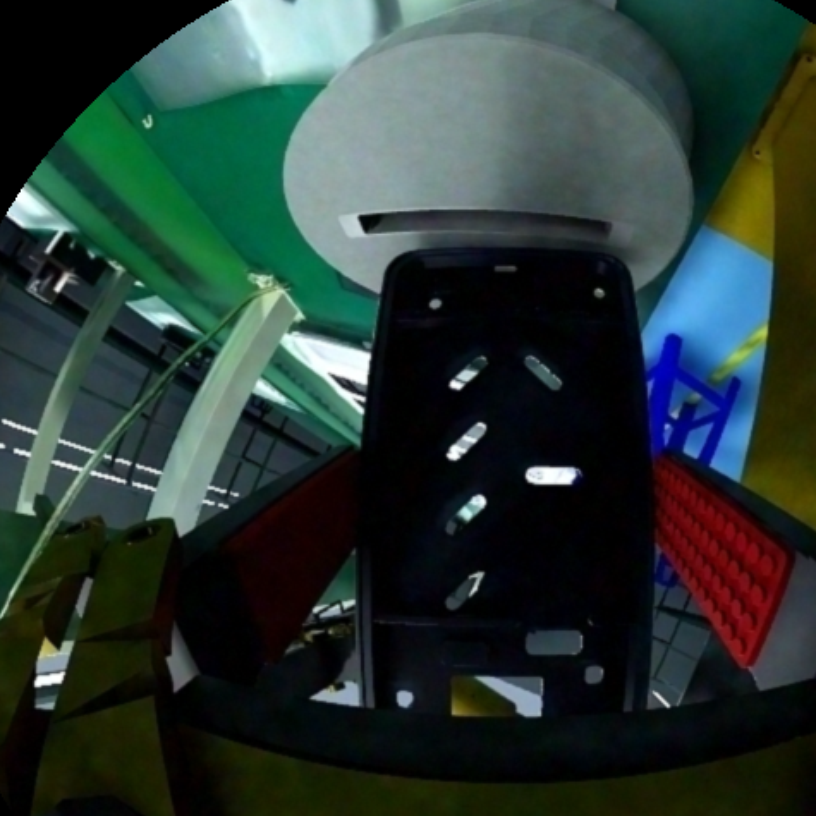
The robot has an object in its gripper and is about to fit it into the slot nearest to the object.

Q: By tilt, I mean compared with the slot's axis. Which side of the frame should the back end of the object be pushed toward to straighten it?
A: Left

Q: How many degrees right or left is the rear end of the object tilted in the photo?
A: 4.6° right.

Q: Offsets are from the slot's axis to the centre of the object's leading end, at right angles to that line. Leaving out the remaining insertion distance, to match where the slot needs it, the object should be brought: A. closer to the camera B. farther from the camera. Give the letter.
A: A

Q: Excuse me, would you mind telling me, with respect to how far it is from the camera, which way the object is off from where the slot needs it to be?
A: Too far from the camera

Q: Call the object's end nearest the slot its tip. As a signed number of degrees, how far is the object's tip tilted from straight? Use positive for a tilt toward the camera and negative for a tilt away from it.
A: -1.6°

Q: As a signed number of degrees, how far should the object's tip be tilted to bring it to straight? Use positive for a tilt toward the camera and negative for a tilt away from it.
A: +1.6°

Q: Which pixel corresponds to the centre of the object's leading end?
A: (508, 253)

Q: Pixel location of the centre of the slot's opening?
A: (481, 220)

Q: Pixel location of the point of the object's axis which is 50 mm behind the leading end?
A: (507, 398)

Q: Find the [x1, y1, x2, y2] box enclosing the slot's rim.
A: [356, 215, 613, 243]

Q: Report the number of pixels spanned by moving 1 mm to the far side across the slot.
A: 2.2

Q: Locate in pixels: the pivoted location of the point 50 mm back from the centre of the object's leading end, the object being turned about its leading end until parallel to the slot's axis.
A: (491, 398)

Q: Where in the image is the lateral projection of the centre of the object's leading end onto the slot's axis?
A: (479, 231)

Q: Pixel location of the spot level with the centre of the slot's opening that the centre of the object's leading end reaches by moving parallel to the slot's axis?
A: (509, 242)
